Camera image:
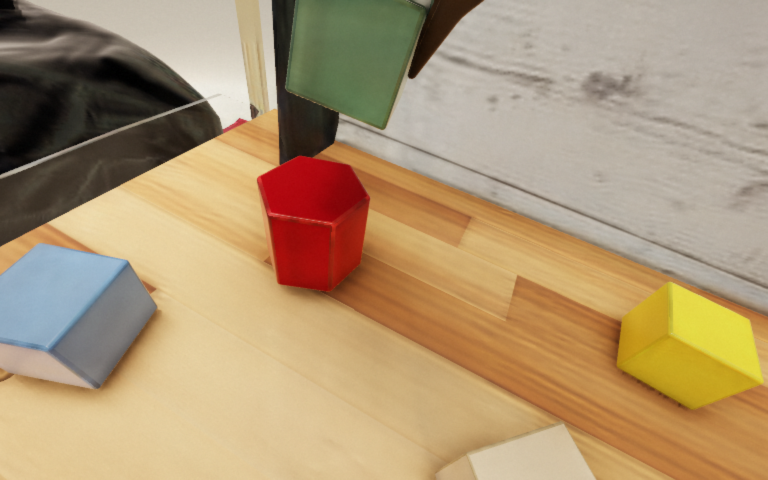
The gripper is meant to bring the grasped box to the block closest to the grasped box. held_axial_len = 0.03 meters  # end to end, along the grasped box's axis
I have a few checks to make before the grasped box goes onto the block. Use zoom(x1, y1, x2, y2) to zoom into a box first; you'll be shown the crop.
zoom(210, 0, 550, 340)
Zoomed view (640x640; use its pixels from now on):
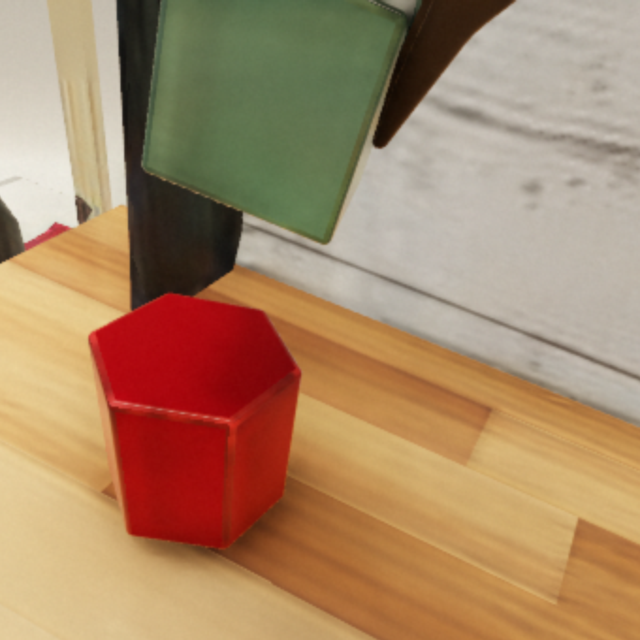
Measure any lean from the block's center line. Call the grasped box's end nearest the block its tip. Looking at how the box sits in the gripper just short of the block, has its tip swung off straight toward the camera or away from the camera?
Its tip has swung 2° toward the camera.
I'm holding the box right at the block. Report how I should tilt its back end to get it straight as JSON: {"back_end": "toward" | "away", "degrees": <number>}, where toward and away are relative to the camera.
{"back_end": "toward", "degrees": 2}
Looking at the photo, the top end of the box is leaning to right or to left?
right
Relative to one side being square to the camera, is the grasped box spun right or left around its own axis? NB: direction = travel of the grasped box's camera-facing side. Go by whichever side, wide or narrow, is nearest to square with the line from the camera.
Left
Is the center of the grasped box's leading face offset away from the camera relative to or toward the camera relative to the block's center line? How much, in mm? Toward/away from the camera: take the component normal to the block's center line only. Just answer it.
Away, 2.0 mm
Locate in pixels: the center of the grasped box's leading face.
(261, 180)
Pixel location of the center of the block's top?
(195, 350)
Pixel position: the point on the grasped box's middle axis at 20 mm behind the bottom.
(295, 42)
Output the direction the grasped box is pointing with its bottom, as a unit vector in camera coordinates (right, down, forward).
[-0.31, 0.68, 0.66]
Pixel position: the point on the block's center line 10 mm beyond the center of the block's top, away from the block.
(194, 307)
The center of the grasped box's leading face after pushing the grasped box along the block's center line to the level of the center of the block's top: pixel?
(249, 347)
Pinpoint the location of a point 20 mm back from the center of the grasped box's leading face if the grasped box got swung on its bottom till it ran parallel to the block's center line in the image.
(271, 37)
